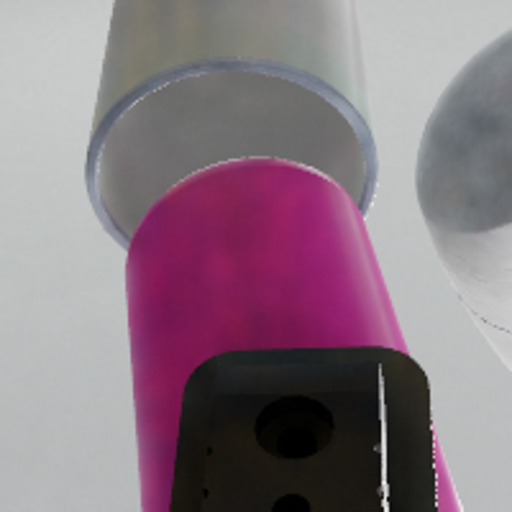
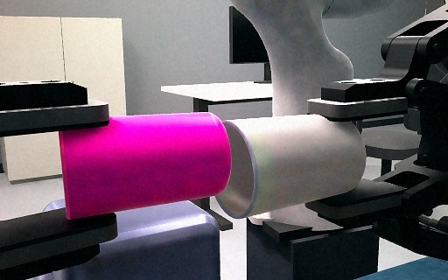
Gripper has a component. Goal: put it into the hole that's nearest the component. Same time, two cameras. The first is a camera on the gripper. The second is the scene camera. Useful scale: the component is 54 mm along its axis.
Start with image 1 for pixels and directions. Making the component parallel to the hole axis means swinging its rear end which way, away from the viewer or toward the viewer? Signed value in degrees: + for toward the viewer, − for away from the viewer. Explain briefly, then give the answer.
Leading end at (242, 237)
10 mm back along its center line: (257, 295)
If it were straight, that would be at (244, 297)
The difference has a component of 1.4 px toward the viewer
At about 6.14 px/mm, that's 1.4 / 6.14 = 0.2 mm
Its rear end leans asin(0.2 / 10) = 1° that way, so its leading end points away from the viewer
So: -1

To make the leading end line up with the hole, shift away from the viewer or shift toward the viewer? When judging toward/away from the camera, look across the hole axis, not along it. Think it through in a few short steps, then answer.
Image 1: leading end at (242, 237), hole at (232, 180)
Image 2: leading end at (220, 152), hole at (229, 169)
Let g be the gap along the axis, d the offset away from image 1's camera, and s the offset to the right in image 1
s ≈ 1.0 mm
In image 1 it looks 7.1 mm out along the axis: 0.66 g + 0.75 d = 7.1
In image 2 it looks 2.1 mm out along the axis: 0.88 g - 0.18 d + 0.44 s = 2.1
Solving: g = 3.2 mm, d = 6.6 mm
So: Toward
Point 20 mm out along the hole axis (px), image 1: (235, 300)
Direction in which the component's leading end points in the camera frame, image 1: [-0.15, -0.51, 0.85]
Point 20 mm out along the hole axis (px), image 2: (178, 178)
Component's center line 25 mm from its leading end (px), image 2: (151, 160)
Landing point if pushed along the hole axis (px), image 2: (228, 151)
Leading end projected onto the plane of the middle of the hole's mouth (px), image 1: (241, 220)

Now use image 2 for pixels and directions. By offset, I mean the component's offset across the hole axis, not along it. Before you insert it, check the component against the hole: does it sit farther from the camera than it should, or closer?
Closer

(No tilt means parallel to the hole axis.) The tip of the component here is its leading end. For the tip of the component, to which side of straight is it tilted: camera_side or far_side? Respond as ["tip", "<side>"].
["tip", "camera_side"]
